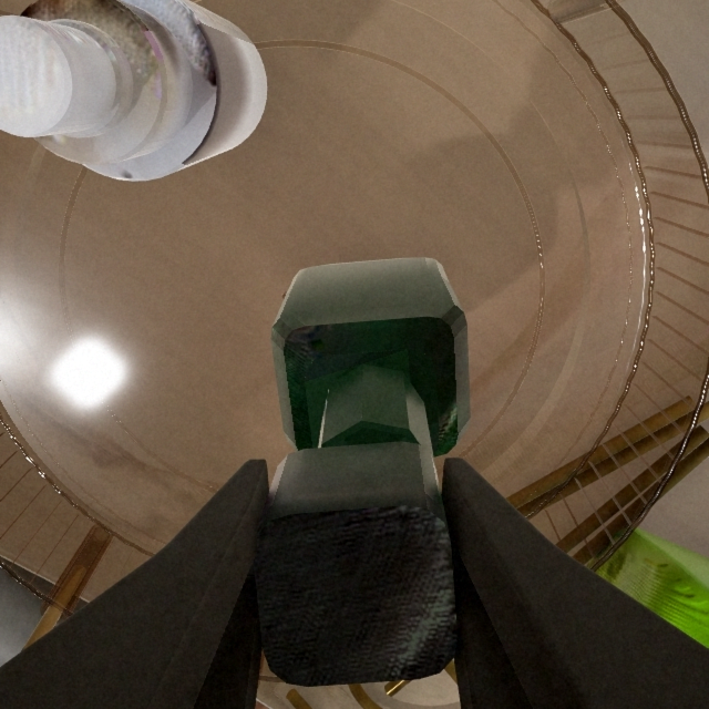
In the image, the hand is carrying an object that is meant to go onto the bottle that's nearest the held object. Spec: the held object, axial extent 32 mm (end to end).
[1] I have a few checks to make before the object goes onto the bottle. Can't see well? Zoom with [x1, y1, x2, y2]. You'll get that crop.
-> [110, 279, 540, 709]
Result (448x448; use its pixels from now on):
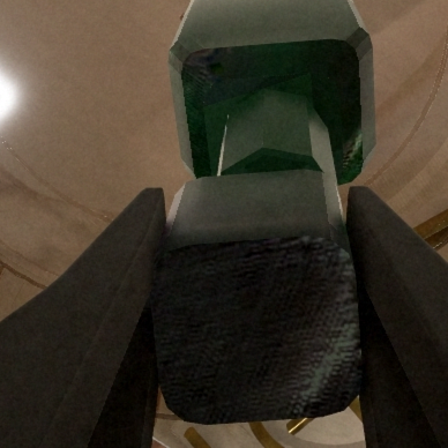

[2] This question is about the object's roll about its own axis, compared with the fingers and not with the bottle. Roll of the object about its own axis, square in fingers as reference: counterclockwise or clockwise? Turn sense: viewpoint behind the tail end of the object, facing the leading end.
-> counterclockwise

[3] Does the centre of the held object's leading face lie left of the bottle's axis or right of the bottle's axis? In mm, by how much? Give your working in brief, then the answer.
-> Leading end at (260, 251), bottle at (275, 204)
Gap along the axis ≈ 6.5 mm
Pushed straight on, it lands at (260, 231)
Its miss has a component of 14.3 px left
Scale that way ≈ 5.35 px/mm
Offset = 14.3 / 5.35 = 2.7 mm
Answer: 2.7 mm left

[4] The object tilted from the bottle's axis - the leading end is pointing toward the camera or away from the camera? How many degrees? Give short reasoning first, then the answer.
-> Leading end at (260, 251)
30 mm back along its center line: (256, 325)
If it were straight, that would be at (257, 371)
The difference has a component of 41.6 px toward the camera
At about 5.75 px/mm, that's 41.6 / 5.75 = 7.2 mm
Its tail end leans asin(7.2 / 30) = 14° that way, so its leading end points away from the camera
Answer: 14 degrees away

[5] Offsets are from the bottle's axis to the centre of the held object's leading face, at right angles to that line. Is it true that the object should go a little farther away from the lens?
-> No

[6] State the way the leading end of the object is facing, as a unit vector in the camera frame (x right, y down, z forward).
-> [0.02, -0.11, 0.99]

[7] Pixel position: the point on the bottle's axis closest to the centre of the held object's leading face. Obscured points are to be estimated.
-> (275, 223)
